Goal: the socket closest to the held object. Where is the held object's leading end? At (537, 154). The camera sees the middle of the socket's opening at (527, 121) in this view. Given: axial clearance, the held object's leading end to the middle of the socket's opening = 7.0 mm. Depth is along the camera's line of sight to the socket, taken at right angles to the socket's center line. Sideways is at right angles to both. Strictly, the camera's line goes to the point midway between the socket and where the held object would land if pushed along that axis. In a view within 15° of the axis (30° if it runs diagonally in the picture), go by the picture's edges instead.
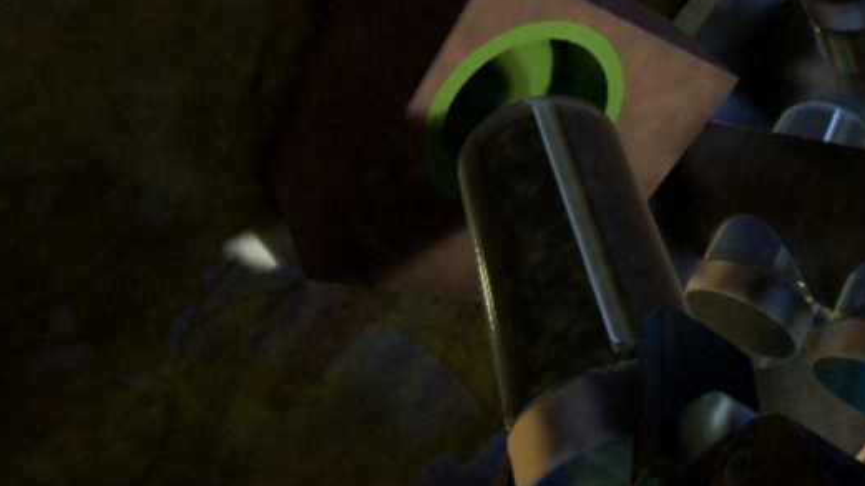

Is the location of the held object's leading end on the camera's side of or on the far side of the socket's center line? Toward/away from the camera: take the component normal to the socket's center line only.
Far side
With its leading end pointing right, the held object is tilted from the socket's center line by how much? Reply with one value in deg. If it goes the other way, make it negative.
15
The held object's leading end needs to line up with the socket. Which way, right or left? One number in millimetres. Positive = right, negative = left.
3
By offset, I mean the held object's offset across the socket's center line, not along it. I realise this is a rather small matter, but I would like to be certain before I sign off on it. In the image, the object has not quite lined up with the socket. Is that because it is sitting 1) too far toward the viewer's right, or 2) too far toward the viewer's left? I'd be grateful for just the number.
2
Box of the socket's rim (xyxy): [440, 38, 607, 194]
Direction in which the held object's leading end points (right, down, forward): [-0.18, -0.72, 0.67]
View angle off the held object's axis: 45°
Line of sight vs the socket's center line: 44°
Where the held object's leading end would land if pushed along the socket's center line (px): (526, 139)
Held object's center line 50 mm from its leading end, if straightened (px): (636, 282)
